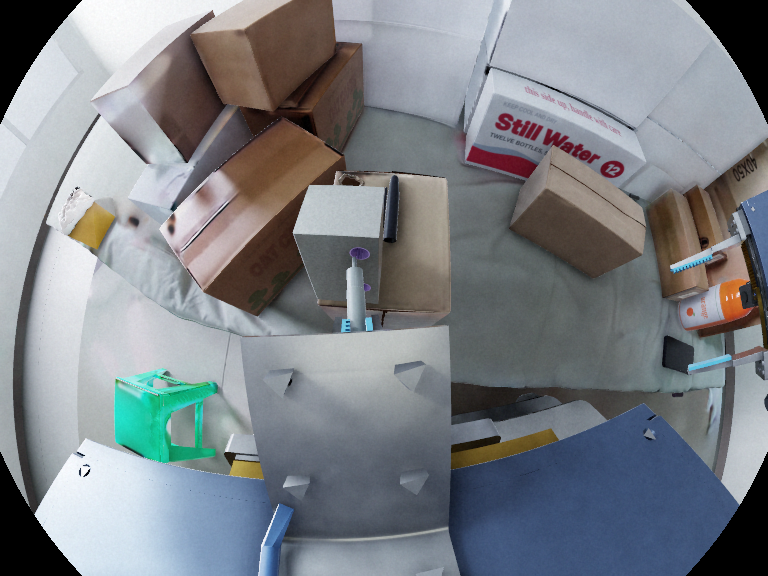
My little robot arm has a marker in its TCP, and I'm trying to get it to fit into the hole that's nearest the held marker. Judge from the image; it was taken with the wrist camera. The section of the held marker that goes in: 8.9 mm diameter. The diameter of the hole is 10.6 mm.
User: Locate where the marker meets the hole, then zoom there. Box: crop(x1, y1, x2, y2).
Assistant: crop(310, 200, 410, 300)
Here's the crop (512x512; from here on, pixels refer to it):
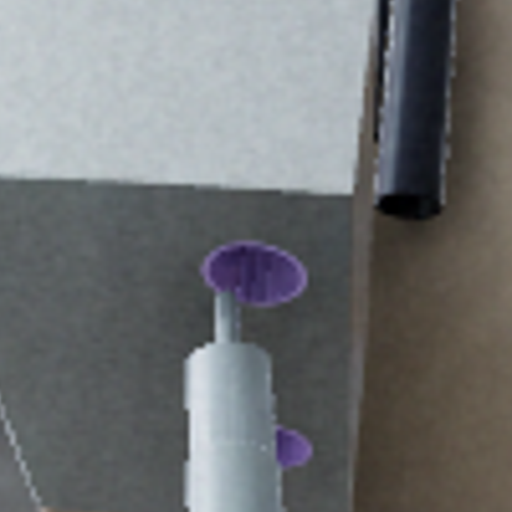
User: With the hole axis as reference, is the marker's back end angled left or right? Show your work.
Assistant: Leading end at (225, 292)
20 mm back along its center line: (232, 448)
If it were straight, that would be at (202, 447)
The difference has a component of 30.4 px right
At about 9.52 px/mm, that's 30.4 / 9.52 = 3.2 mm
Its back end leans asin(3.2 / 20) = 9° that way, so its leading end points left
Answer: Right
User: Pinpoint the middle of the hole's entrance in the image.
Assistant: (254, 274)
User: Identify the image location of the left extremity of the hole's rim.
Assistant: (207, 267)
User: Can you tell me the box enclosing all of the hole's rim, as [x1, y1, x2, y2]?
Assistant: [207, 246, 300, 301]
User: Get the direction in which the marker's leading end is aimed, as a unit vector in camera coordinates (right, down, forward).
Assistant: [-0.09, -0.88, 0.47]
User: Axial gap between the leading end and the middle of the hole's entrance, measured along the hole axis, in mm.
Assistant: 3.4 mm
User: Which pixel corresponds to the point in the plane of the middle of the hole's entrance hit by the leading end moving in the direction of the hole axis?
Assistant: (229, 267)
